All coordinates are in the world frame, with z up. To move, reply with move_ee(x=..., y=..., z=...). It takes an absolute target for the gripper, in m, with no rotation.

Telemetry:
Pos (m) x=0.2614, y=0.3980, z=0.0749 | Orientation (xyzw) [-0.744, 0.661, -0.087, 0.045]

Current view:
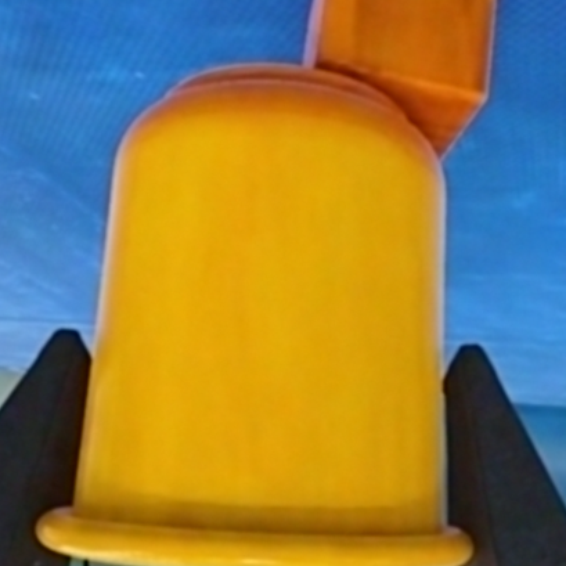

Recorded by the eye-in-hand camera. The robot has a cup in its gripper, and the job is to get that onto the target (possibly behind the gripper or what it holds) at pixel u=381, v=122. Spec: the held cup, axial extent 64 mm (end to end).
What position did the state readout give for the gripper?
x=0.2614, y=0.3980, z=0.0749

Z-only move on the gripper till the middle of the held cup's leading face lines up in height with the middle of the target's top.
move_ee(x=0.2614, y=0.3980, z=0.0719)
